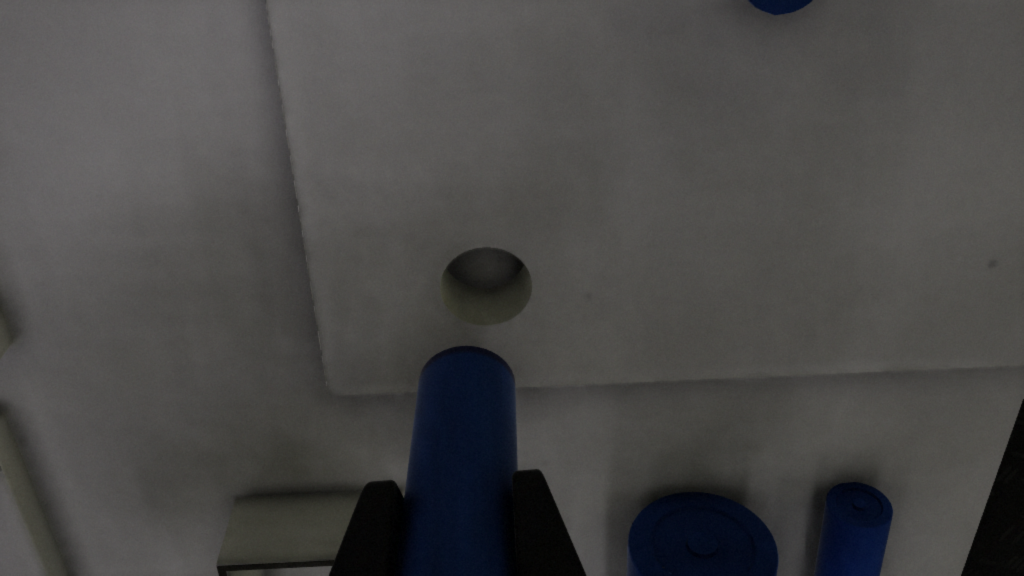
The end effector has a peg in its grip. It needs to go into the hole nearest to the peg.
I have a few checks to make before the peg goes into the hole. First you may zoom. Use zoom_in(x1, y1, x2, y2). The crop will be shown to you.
zoom_in(230, 56, 750, 576)
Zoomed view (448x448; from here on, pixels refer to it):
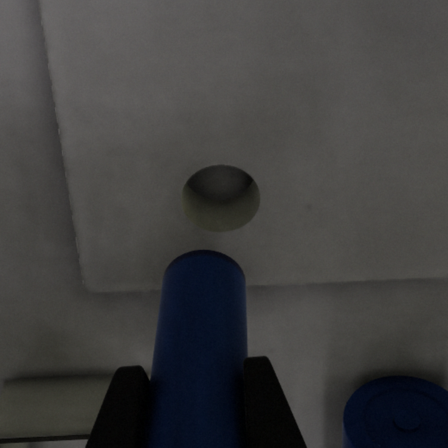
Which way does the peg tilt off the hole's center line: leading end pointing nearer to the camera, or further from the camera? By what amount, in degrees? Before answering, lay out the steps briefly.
If it were straight, the peg would be seen about 38° from end-on
It's seen about 37° from end-on
Its back end leans 38 - 37 = 1° nearer to the camera, so its leading end points further from the camera
Final answer: 1 degree further
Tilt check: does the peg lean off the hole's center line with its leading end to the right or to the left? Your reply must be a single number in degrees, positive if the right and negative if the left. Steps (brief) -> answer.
Leading end at (204, 282)
30 mm back along its center line: (198, 397)
If it were straight, that would be at (205, 397)
The difference has a component of 6.2 px to the left
At about 6.29 px/mm, that's 6.2 / 6.29 = 1.0 mm
Its back end leans asin(1.0 / 30) = 2° that way, so its leading end points to the right
Final answer: +2
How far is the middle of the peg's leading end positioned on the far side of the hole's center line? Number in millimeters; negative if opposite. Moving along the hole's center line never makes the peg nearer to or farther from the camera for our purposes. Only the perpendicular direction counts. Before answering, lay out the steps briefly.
Leading end at (204, 282), hole at (220, 199)
Gap along the axis ≈ 22.8 mm
Pushed straight in, it lands at (203, 217)
Its miss has a component of 17.6 px further from the camera
Scale that way ≈ 3.92 px/mm
Offset = 17.6 / 3.92 = 4.5 mm
Final answer: +4.5
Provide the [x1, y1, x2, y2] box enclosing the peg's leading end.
[162, 248, 245, 314]
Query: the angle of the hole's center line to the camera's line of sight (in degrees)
32
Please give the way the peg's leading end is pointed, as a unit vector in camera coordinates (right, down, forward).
[-0.01, -0.52, 0.86]
